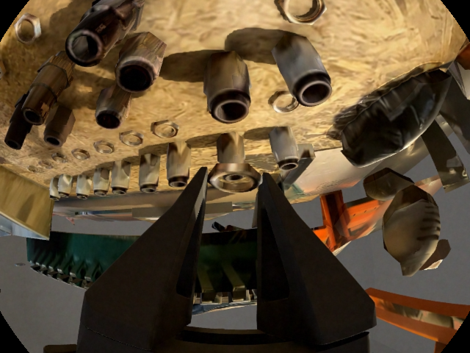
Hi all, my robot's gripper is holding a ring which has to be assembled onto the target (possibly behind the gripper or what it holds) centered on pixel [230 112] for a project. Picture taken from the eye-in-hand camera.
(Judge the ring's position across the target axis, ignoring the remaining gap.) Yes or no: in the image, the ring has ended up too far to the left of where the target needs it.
Yes
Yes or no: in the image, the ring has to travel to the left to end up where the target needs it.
No
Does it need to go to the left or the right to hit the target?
right
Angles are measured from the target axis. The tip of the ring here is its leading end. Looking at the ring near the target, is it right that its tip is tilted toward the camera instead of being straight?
No
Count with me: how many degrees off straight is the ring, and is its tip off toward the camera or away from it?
7.5 degrees, away from the camera.
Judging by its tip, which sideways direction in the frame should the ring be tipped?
Left
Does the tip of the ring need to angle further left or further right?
Further left
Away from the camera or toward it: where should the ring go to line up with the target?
Toward it
